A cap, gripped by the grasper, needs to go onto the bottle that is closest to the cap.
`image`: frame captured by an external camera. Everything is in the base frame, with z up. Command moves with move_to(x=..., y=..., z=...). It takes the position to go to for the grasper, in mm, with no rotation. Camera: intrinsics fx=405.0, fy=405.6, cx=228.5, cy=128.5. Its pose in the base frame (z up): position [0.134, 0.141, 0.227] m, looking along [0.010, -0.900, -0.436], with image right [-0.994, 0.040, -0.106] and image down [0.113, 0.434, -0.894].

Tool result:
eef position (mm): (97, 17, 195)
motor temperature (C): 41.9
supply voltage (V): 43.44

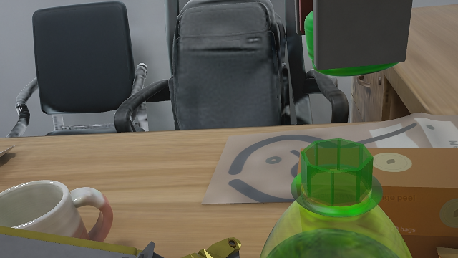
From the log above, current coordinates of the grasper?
(97, 17, 195)
